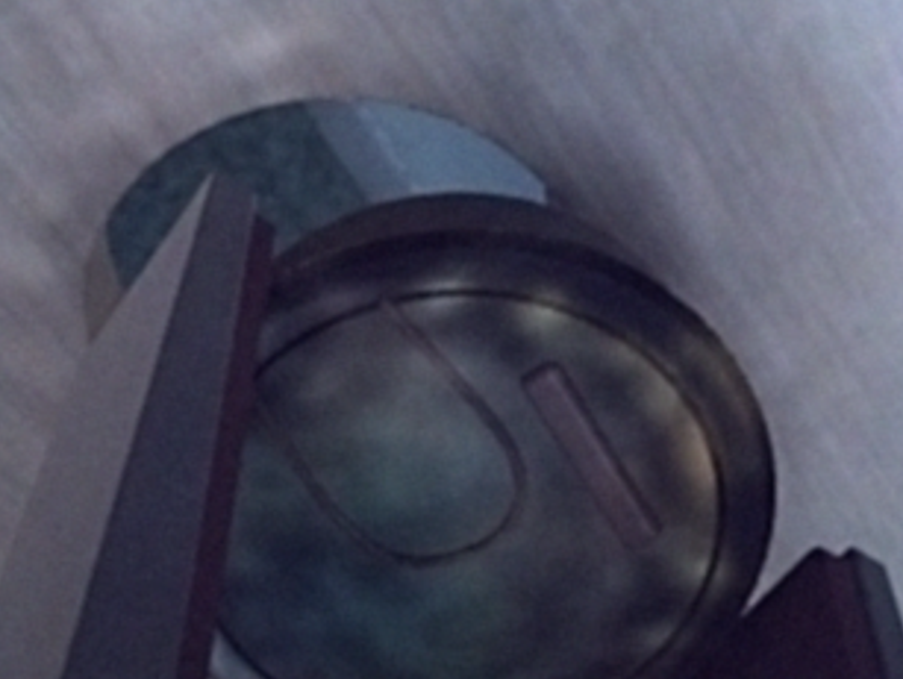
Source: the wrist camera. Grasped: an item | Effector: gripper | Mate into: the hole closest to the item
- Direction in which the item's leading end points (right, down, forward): [0.01, -0.51, 0.86]
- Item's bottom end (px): (451, 426)
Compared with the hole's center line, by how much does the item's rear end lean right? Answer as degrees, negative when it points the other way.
2
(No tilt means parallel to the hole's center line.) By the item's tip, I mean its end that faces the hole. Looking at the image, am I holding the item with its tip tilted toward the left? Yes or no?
Yes
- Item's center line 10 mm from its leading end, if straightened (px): (455, 505)
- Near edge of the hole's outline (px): (331, 99)
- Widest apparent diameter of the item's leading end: 516 px
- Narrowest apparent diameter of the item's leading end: 442 px
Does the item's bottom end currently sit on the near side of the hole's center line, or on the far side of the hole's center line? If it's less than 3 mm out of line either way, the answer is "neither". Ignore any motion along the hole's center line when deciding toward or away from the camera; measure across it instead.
neither
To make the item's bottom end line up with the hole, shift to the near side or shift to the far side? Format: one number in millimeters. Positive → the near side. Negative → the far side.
-0.4
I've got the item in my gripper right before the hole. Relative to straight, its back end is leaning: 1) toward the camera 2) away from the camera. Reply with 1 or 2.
1
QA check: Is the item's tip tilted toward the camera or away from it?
The tip is tilted 8° away from the camera.
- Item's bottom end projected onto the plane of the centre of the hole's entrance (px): (446, 318)
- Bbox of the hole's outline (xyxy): [87, 102, 588, 512]
